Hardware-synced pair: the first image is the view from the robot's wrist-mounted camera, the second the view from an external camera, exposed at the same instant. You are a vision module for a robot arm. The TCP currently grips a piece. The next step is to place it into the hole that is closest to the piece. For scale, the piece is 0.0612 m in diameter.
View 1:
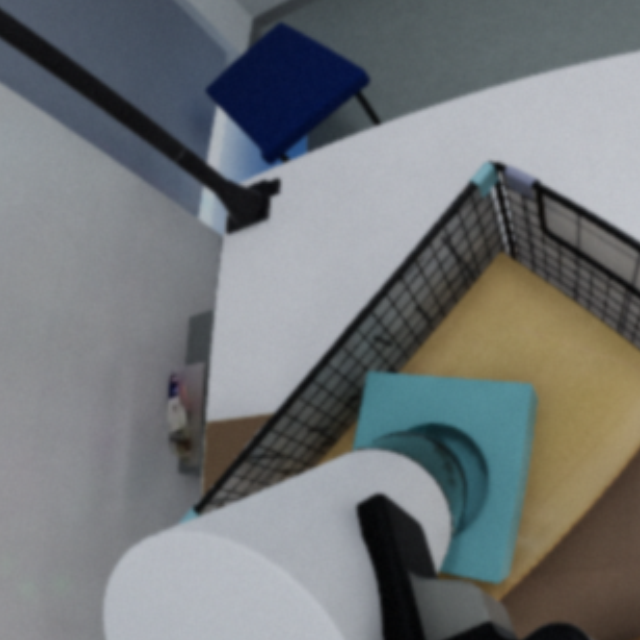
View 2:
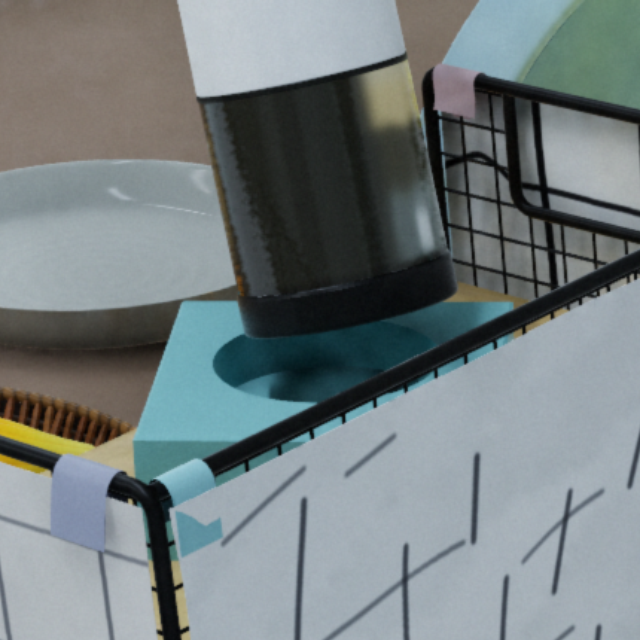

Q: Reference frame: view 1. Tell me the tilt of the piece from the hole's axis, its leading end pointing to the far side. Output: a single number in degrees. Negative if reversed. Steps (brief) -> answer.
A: Leading end at [408, 489]
50 mm back along its center line: [385, 513]
If it were straight, that would be at [367, 483]
The difference has a component of 21.1 px to the near side
At about 2.17 px/mm, that's 21.1 / 2.17 = 9.7 mm
Its tail end leans asin(9.7 / 50) = 11° that way, so its leading end points to the far side
Answer: 11
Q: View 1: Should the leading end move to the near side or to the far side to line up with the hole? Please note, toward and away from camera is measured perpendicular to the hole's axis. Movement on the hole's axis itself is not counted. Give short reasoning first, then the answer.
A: View 1: leading end at [408, 489], hole at [429, 482]
View 2: leading end at [351, 313], hole at [326, 358]
Let g be the gap along the axis, d the offset away from view 1's camera, and s the offset downward in view 1
s ≈ 5.6 mm
In view 1 it looks 10.0 mm out along the axis: 0.31 g + 0.95 d - 0.03 s = 10.0
In view 2 it looks 12.4 mm out along the axis: 0.93 g - 0.04 d + 0.37 s = 12.4
Solving: g = 11.4 mm, d = 7.0 mm
Answer: near side
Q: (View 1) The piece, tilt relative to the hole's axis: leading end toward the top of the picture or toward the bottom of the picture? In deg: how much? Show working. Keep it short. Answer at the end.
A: Leading end at [408, 489]
50 mm back along its center line: [385, 513]
If it were straight, that would be at [367, 483]
The difference has a component of 26.4 px toward the bottom of the picture
At about 2.37 px/mm, that's 26.4 / 2.37 = 11.1 mm
Its tail end leans asin(11.1 / 50) = 13° that way, so its leading end points toward the top of the picture
Answer: 13 degrees up
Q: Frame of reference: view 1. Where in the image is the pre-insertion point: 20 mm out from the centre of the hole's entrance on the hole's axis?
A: [417, 479]
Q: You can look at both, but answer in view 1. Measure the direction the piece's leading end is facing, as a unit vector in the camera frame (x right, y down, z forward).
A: [0.36, 0.05, 0.93]
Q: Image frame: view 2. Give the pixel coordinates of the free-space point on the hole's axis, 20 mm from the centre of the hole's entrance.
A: [324, 292]
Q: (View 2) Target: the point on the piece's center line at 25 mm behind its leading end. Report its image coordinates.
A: [333, 226]
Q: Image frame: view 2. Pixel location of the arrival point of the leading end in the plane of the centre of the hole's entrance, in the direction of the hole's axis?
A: [353, 351]
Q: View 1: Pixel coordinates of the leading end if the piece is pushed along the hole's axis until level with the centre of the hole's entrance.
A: [415, 490]
